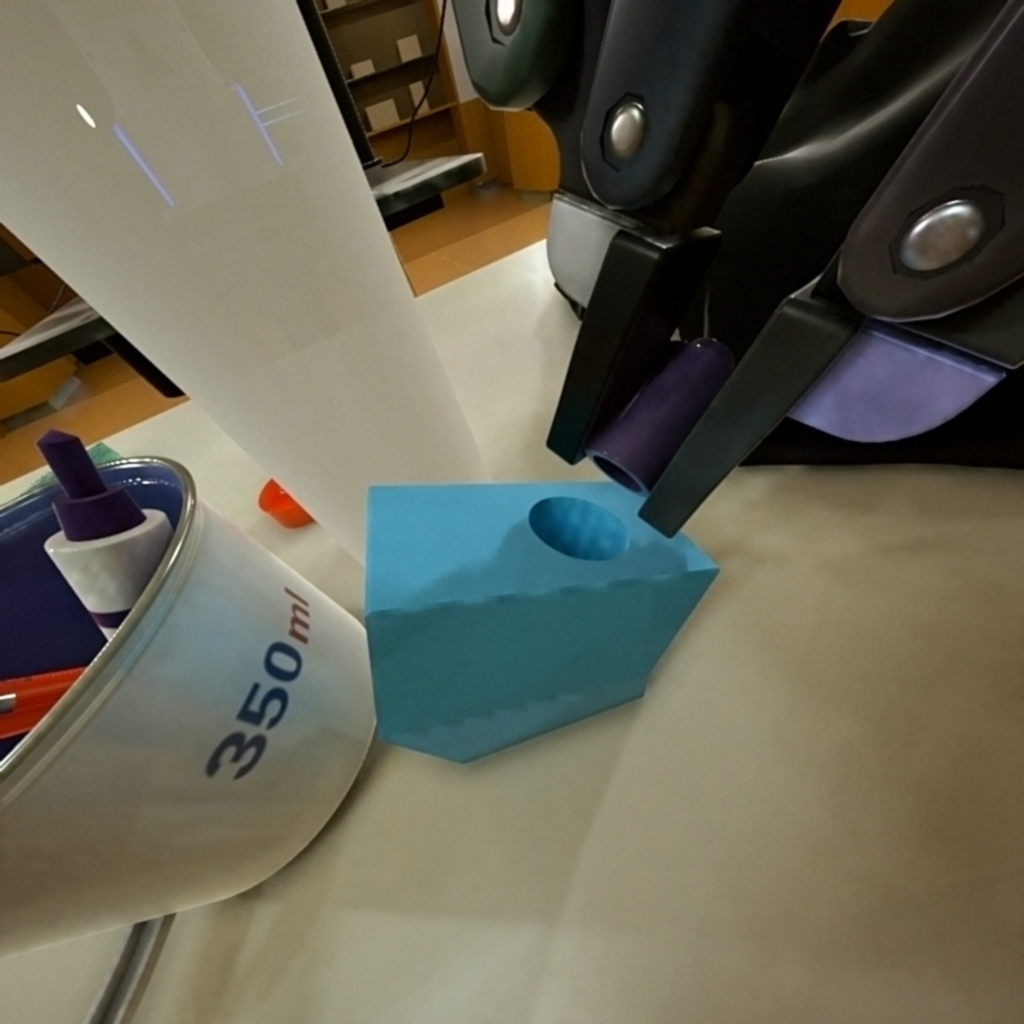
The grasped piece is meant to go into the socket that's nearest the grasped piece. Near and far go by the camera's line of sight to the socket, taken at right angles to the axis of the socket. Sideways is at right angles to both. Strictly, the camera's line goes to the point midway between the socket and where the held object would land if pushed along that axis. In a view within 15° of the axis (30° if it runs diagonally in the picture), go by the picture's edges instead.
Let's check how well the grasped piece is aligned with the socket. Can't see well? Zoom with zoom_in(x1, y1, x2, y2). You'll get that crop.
zoom_in(420, 300, 790, 670)
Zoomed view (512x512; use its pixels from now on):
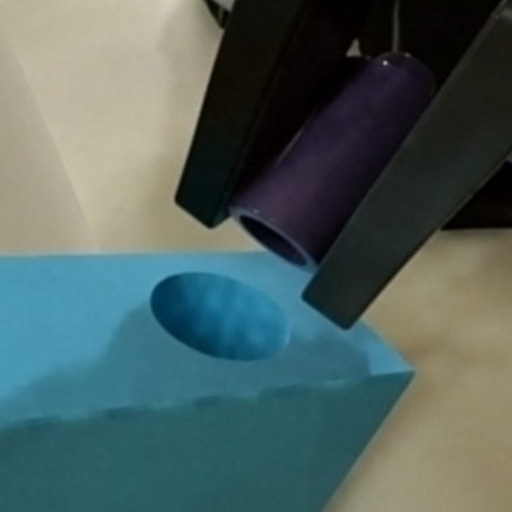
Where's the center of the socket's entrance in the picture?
(219, 311)
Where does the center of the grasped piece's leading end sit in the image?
(272, 240)
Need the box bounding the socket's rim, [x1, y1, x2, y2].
[150, 272, 290, 360]
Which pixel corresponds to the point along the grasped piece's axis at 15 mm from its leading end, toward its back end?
(341, 153)
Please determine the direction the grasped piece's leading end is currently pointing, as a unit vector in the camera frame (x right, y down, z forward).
[-0.62, 0.78, 0.04]
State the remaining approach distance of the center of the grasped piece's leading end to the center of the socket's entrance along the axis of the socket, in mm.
13.2 mm
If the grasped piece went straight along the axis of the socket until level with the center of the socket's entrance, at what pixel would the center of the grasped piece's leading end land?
(244, 316)
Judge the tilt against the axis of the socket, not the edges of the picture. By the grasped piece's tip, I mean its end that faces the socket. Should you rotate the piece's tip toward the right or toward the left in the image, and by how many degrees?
Toward the right, 19°
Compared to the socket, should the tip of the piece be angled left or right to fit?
Right.
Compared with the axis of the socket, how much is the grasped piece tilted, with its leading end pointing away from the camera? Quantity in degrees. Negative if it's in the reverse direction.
-37
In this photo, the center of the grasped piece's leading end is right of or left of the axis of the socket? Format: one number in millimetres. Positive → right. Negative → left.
+3.6
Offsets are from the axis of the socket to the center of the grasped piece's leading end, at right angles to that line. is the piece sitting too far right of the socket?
yes
